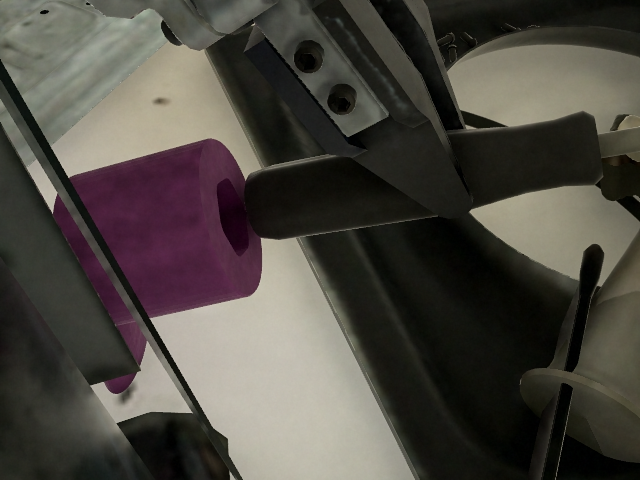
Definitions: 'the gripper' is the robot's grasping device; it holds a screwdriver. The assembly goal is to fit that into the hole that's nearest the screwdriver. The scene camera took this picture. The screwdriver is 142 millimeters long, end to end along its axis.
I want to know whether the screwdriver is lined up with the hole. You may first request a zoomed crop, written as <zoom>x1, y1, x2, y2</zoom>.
<zoom>170, 0, 530, 360</zoom>
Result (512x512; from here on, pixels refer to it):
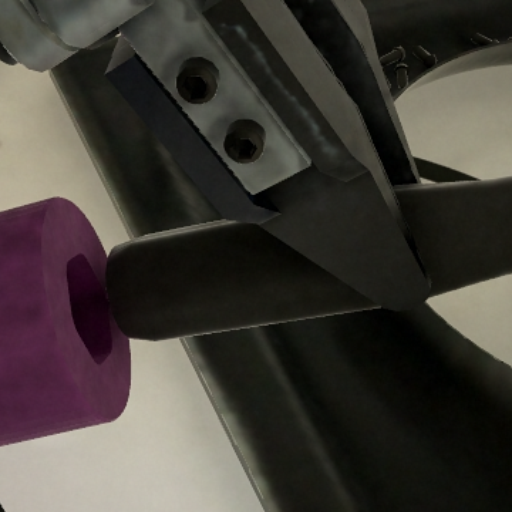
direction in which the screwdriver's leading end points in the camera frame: [-0.93, 0.14, 0.33]
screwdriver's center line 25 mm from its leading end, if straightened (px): (258,258)
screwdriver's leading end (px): (119,293)

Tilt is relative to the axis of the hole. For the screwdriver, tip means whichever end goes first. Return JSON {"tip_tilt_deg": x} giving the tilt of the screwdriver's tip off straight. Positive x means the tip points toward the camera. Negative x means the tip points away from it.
{"tip_tilt_deg": -7}

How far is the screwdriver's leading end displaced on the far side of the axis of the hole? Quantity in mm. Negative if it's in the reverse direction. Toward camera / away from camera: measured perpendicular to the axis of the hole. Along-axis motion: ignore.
8.5

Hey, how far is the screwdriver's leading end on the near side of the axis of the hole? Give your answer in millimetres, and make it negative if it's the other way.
-8.5
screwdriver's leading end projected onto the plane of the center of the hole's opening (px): (103,297)
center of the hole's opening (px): (90,308)
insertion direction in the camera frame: [-0.95, 0.22, 0.22]
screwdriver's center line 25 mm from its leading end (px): (256,269)
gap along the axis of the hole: 2.9 mm
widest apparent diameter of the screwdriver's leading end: 95 px
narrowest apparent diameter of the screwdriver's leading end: 38 px

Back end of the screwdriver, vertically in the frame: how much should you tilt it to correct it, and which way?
4°, up

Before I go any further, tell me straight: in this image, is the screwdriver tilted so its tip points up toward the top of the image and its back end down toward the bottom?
Yes
